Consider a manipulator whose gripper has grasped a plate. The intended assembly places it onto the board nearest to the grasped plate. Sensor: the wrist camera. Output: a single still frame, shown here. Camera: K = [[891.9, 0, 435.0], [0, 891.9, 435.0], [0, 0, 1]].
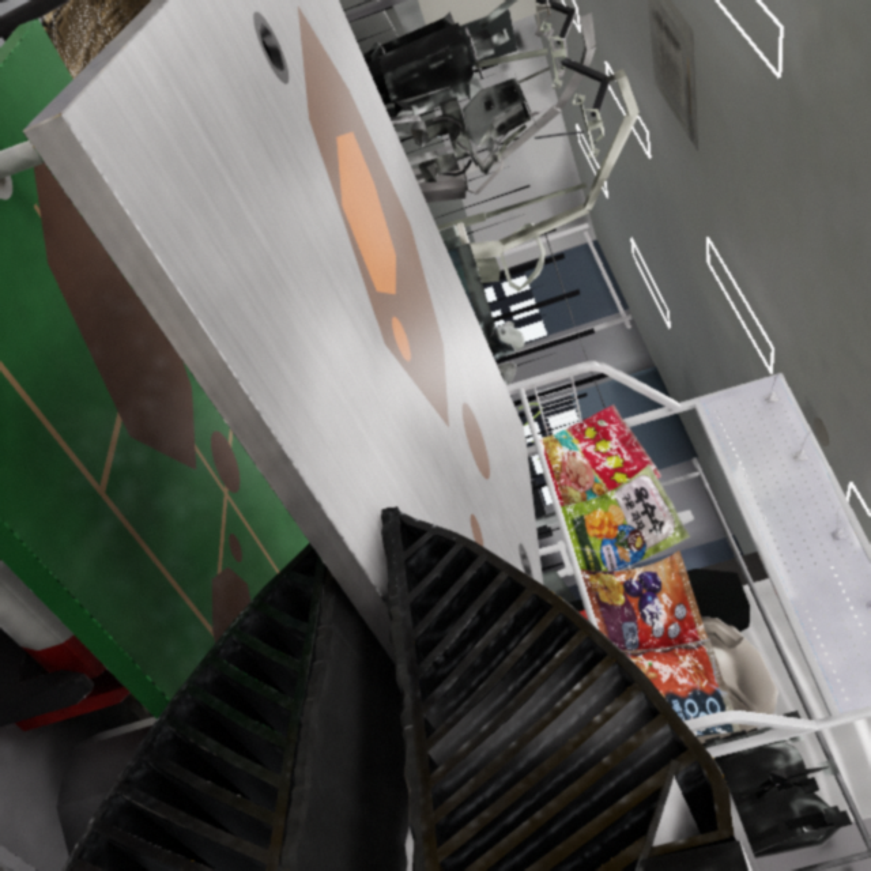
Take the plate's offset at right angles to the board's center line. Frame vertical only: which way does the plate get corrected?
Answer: Toward the bottom
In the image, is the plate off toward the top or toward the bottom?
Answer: Top
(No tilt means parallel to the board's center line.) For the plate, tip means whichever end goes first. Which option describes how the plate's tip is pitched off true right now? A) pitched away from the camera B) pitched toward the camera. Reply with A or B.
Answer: A
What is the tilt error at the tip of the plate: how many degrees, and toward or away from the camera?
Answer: 8° away from the camera
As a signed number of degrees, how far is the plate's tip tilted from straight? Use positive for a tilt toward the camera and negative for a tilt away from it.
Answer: -8°
